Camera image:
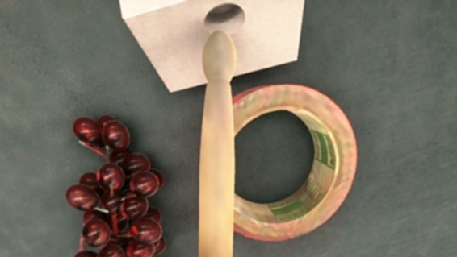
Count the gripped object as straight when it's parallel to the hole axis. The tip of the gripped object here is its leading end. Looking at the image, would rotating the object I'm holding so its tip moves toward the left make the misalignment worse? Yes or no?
No

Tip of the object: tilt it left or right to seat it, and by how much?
Left by 13°

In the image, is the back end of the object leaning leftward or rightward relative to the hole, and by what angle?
Leftward, 13°

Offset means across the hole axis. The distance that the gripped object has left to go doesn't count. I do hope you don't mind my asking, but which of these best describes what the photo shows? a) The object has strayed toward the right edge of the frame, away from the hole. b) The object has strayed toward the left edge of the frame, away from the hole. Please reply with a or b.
b

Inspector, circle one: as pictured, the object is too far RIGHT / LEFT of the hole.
Left

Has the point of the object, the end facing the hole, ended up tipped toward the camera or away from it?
Toward the camera

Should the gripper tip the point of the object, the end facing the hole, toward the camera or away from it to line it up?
Away from it
